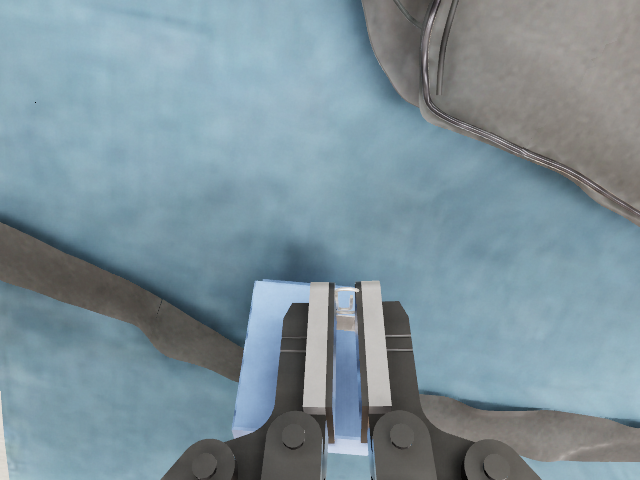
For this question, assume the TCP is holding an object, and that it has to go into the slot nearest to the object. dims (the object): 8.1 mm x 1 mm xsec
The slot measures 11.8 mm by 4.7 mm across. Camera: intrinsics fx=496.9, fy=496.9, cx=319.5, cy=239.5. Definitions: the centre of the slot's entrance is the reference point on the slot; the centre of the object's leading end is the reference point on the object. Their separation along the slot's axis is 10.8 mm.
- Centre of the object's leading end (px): (345, 313)
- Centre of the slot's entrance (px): (340, 322)
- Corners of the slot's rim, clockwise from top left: (323, 314), (357, 317), (357, 330), (322, 327)
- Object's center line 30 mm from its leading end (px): (345, 288)
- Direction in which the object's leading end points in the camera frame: [0.05, 0.35, 0.94]
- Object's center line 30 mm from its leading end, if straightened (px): (358, 264)
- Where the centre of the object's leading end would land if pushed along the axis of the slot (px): (341, 327)
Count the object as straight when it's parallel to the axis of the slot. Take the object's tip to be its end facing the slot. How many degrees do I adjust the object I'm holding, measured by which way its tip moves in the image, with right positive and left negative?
-3°
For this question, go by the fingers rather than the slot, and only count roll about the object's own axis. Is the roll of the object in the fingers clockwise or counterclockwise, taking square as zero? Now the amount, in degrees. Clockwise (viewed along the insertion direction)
Clockwise, 1 degree
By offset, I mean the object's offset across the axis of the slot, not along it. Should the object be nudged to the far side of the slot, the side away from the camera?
Yes
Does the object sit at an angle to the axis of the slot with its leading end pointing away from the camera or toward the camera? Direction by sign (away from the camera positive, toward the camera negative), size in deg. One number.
15
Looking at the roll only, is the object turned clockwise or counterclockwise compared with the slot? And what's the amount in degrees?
Counterclockwise, 3 degrees
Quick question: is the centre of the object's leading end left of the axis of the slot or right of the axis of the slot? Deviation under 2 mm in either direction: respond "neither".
neither
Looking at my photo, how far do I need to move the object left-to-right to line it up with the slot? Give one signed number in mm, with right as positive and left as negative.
-0.9 mm
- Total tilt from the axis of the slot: 15 degrees
